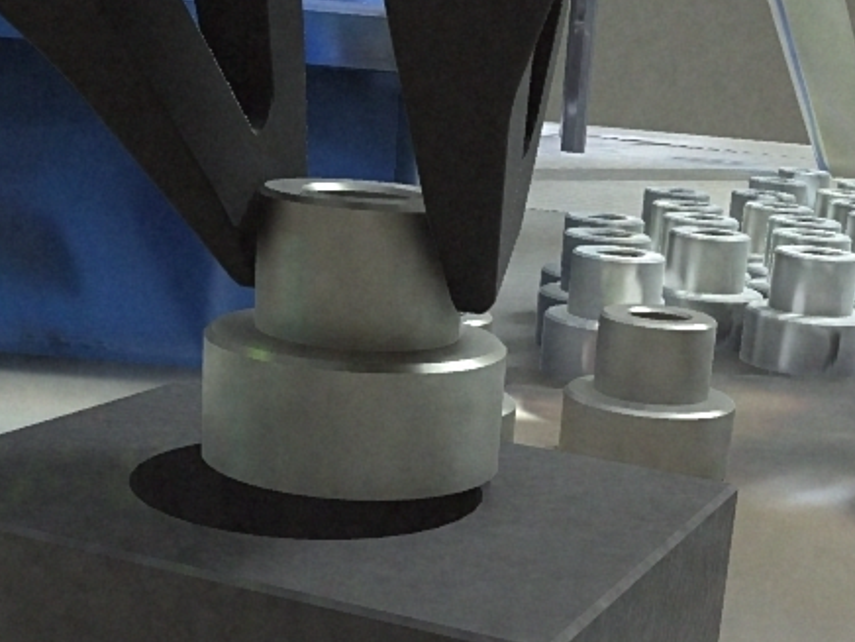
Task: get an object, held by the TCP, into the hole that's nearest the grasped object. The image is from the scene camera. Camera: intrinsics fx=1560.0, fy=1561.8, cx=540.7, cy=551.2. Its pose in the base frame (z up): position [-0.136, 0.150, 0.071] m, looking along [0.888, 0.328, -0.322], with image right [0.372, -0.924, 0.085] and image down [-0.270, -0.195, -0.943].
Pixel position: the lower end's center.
(351, 456)
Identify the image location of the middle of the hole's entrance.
(308, 483)
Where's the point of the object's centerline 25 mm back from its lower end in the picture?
(363, 201)
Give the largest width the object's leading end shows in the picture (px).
296 px
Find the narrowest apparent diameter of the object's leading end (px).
80 px
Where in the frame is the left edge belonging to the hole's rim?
(129, 474)
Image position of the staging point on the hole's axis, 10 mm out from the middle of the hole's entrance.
(312, 383)
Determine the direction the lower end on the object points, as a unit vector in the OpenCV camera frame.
[-0.08, 0.94, 0.32]
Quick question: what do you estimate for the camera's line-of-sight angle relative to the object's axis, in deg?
74 degrees
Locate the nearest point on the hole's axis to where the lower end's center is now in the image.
(309, 463)
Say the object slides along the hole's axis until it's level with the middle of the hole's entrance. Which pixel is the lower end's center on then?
(350, 474)
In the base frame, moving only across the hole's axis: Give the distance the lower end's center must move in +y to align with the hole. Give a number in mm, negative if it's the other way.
1.9
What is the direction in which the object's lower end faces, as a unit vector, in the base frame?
[0.00, 0.00, -1.00]
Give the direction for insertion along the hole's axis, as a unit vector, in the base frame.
[0.00, 0.00, -1.00]
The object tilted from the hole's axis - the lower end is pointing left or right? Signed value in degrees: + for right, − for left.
0
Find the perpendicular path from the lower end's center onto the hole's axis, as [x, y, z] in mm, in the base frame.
[-5.1, 1.9, 0.0]
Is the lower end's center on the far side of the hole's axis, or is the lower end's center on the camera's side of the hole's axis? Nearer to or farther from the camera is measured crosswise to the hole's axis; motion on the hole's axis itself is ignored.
Far side
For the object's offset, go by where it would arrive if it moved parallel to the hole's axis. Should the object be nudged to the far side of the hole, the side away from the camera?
No
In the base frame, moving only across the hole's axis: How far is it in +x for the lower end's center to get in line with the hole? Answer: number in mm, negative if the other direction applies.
-5.1
